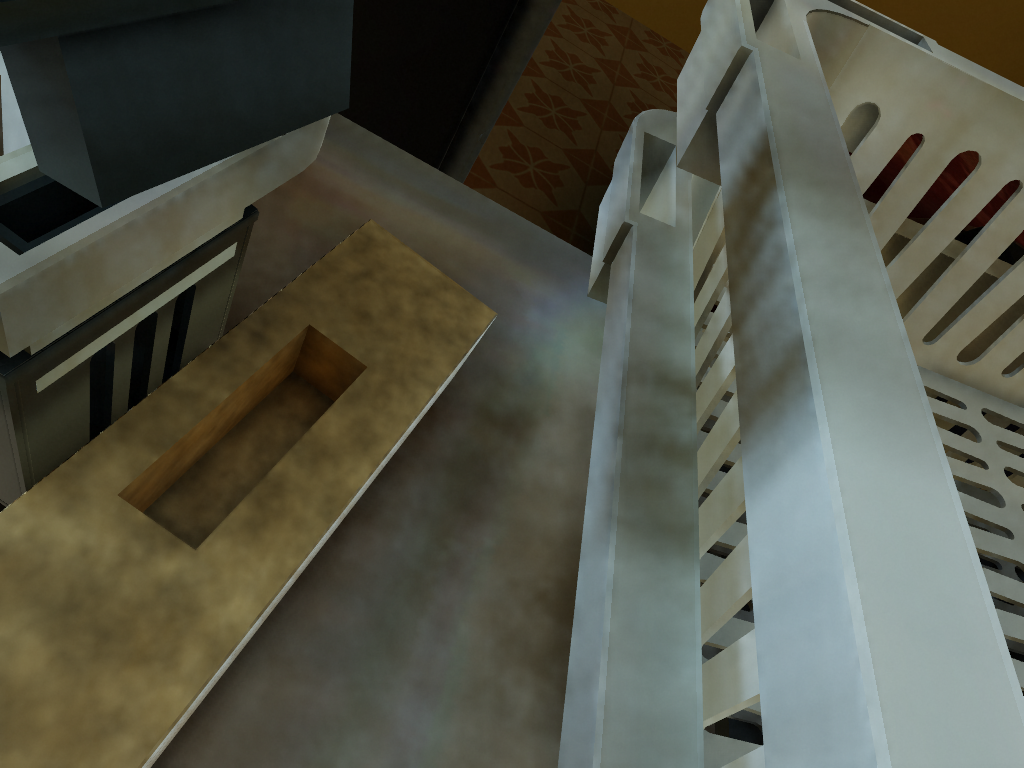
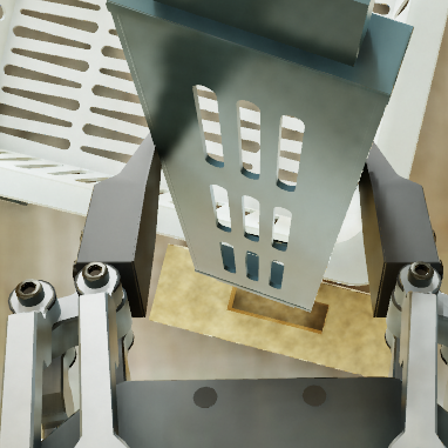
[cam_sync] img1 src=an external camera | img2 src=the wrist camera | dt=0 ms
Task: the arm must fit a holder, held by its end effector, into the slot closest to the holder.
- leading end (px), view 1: [218, 134]
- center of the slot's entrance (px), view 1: [260, 422]
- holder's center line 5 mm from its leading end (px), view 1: [213, 94]
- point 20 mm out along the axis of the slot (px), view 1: [276, 371]
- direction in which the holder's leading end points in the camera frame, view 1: [-0.22, 0.68, 0.70]
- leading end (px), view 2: [258, 285]
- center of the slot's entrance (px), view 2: [277, 307]
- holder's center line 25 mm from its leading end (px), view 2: [258, 271]
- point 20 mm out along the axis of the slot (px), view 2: [275, 309]
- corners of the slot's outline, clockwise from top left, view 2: [234, 280], [329, 304], [322, 334], [226, 309]
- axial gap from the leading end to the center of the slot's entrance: 69 mm
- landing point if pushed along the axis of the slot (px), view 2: [270, 282]
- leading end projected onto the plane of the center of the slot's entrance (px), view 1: [183, 409]
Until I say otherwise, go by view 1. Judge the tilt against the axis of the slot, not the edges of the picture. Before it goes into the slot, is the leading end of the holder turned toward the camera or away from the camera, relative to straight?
toward
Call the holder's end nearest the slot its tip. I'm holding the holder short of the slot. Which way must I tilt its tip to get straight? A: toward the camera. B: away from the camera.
B
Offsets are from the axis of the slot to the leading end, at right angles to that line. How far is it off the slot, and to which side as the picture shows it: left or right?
15 mm to the left
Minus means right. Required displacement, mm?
-15 mm
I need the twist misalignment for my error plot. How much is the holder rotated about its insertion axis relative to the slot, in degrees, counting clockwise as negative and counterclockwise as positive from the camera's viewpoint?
-5°
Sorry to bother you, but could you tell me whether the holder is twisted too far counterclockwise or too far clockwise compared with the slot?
Clockwise
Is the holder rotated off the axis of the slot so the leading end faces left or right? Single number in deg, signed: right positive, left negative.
12
